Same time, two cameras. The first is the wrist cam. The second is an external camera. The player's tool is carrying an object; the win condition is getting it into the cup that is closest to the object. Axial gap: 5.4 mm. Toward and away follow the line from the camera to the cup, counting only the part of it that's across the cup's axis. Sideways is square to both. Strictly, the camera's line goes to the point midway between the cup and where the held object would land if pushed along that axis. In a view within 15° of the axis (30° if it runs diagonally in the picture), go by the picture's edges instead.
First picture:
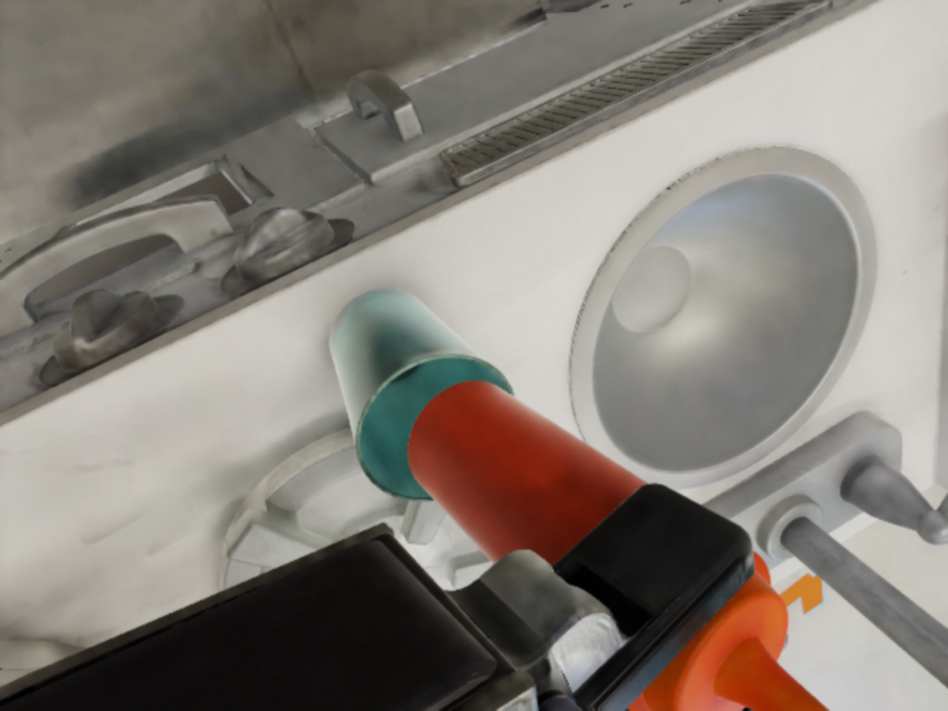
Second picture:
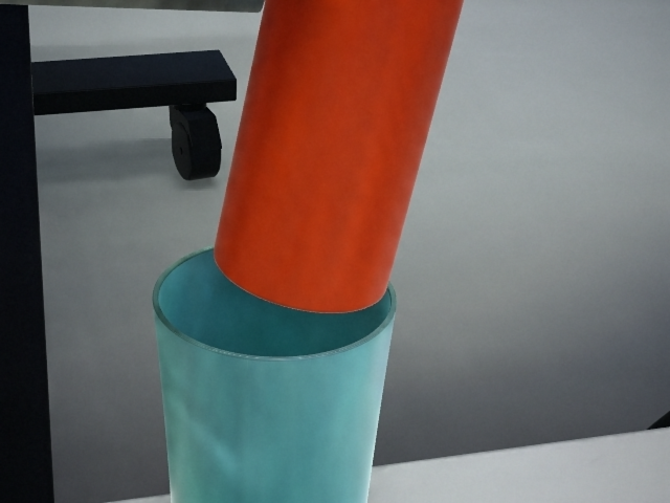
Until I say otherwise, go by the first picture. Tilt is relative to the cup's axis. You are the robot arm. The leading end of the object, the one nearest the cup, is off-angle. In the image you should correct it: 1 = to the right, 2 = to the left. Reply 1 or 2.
1
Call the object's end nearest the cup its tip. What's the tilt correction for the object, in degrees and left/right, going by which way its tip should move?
11° right
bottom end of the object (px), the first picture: (462, 437)
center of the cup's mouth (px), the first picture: (440, 431)
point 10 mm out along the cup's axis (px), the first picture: (451, 450)
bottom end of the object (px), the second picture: (299, 271)
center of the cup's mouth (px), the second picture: (274, 294)
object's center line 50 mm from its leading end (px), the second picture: (357, 27)
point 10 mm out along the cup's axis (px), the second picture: (276, 249)
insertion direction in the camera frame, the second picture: [-0.04, 0.88, 0.48]
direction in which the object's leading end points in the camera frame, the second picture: [-0.22, 0.88, 0.42]
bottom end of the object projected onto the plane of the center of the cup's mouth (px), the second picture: (298, 295)
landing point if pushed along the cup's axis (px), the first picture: (455, 427)
